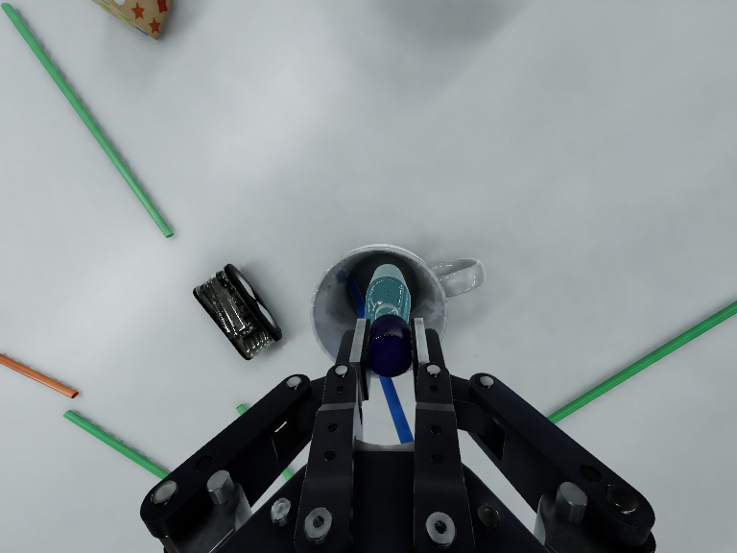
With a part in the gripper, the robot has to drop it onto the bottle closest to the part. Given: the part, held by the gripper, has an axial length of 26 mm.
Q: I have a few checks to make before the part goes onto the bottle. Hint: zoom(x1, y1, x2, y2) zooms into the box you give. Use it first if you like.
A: zoom(330, 270, 440, 380)
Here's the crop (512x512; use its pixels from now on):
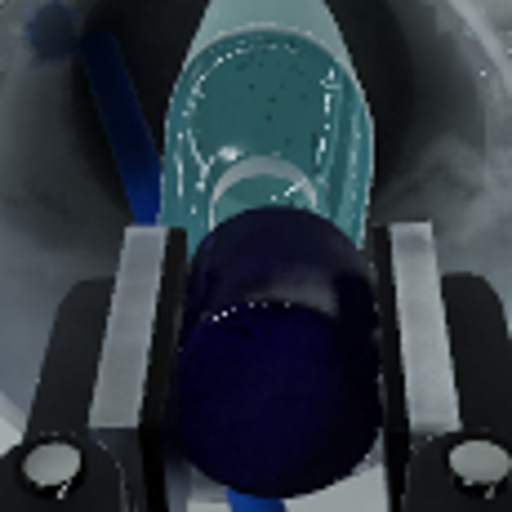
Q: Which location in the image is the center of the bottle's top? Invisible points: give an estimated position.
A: (266, 209)
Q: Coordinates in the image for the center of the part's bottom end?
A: (277, 290)
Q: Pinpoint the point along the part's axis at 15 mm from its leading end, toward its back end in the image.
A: (275, 350)
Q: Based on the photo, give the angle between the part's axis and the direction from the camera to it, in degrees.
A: 26
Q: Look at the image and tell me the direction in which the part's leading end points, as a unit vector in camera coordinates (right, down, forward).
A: [0.09, -0.27, 0.96]
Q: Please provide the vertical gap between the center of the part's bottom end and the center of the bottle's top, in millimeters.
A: 34.2
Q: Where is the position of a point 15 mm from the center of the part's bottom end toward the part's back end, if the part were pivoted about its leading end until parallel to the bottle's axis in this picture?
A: (277, 336)
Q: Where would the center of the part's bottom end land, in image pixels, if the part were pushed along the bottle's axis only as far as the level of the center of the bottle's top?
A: (278, 212)
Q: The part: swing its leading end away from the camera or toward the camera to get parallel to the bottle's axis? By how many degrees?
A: 7 degrees away
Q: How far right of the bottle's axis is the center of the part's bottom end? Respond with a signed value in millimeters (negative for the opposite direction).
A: 1.7
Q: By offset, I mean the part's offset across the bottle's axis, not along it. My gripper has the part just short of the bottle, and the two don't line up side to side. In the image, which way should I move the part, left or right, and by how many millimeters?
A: Left, 1.7 mm
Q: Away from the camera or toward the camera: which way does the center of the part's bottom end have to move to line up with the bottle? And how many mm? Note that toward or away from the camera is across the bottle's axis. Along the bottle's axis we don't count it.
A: 0.5 mm toward
